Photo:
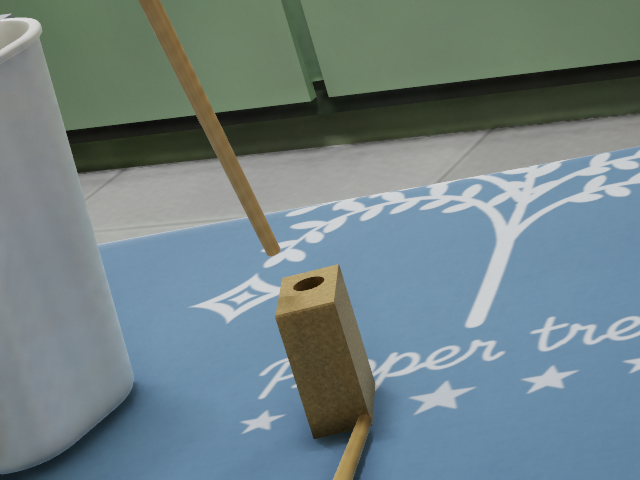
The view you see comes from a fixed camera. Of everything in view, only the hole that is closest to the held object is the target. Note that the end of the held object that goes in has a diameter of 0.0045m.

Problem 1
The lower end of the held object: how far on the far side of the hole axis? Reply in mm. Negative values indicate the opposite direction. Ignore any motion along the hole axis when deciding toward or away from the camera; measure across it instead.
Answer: -3.0
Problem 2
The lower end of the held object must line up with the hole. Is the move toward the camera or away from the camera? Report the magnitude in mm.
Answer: 3.0 mm away
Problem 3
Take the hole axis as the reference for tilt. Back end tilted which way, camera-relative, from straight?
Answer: Toward the camera.
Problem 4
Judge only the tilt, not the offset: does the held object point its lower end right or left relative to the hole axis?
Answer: Right
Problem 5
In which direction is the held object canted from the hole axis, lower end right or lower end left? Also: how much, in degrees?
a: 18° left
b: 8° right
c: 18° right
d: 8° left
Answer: b
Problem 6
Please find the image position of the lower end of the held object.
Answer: (274, 253)
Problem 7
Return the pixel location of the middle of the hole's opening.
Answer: (308, 283)
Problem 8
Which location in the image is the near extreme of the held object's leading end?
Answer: (275, 256)
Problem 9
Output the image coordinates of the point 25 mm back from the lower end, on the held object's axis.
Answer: (237, 177)
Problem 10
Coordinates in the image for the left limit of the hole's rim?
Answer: (293, 288)
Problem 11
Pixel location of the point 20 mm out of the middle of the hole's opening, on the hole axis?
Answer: (288, 219)
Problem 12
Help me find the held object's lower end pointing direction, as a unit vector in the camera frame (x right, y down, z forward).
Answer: [0.41, 0.83, 0.37]
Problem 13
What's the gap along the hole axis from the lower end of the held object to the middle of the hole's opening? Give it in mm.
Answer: 12.8 mm
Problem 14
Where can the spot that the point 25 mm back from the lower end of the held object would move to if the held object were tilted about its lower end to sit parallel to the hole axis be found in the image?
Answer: (248, 171)
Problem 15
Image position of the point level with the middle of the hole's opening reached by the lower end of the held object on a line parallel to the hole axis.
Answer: (287, 294)
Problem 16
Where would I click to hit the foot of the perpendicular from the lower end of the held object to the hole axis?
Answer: (296, 242)
